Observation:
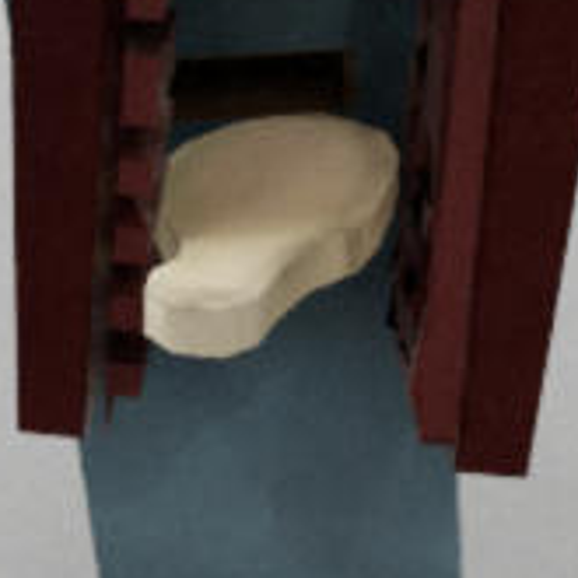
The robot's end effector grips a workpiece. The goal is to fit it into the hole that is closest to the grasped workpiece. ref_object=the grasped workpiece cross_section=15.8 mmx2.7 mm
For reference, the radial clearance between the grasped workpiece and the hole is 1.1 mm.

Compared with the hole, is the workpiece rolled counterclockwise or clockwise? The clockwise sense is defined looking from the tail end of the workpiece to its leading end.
Counterclockwise
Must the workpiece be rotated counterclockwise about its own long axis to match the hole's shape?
No
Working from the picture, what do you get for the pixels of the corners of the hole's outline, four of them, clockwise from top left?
(91, 67), (344, 49), (348, 110), (99, 125)
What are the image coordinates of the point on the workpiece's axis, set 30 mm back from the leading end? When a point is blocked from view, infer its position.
(225, 299)
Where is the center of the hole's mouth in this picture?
(219, 88)
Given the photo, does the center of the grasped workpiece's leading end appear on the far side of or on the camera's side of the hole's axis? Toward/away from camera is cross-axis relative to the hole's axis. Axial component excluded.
Far side
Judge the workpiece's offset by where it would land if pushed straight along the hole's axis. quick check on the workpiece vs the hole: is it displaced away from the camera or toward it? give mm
away from the camera, 2.0 mm
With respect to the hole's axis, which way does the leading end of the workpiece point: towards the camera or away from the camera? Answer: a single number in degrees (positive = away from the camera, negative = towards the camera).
+10
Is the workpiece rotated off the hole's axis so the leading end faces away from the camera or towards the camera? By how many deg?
Away, 10°
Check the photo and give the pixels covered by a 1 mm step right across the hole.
14.0
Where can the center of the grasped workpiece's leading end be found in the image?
(291, 132)
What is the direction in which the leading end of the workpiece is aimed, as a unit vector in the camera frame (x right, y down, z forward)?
[0.28, -0.30, 0.91]
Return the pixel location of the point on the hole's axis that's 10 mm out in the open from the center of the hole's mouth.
(213, 157)
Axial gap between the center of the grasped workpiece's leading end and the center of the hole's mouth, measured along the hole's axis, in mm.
2.3 mm
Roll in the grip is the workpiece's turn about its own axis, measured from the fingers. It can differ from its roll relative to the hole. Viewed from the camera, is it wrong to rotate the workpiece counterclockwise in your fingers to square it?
Yes
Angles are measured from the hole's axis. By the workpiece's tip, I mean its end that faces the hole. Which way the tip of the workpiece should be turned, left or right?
It should be turned to the left.
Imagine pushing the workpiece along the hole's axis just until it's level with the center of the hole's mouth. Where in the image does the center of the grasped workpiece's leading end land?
(291, 116)
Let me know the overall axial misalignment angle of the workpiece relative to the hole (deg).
13°
